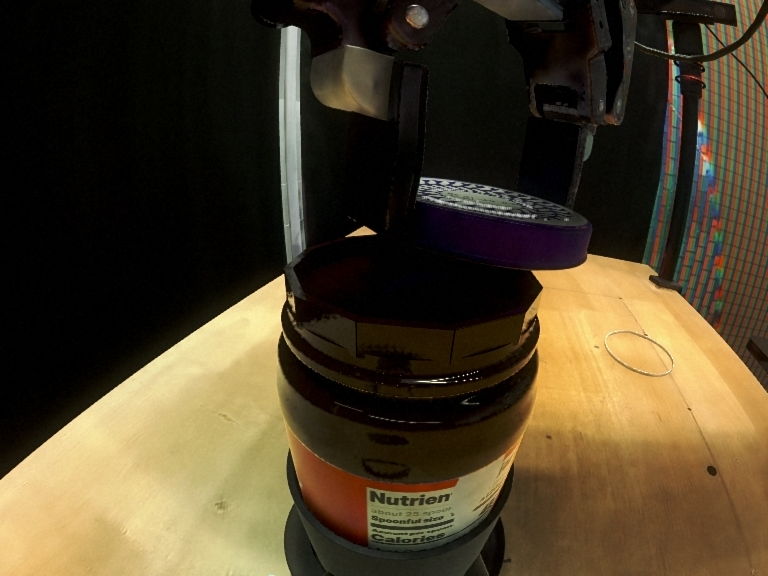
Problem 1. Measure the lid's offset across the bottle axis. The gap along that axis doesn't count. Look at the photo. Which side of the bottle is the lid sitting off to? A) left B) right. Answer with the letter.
B

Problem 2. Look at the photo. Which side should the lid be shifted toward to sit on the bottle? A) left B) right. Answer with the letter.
A

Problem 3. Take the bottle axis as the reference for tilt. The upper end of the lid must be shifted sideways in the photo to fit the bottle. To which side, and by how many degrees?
Left, 4°

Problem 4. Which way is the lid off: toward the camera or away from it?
Away from the camera, 24.4 mm.
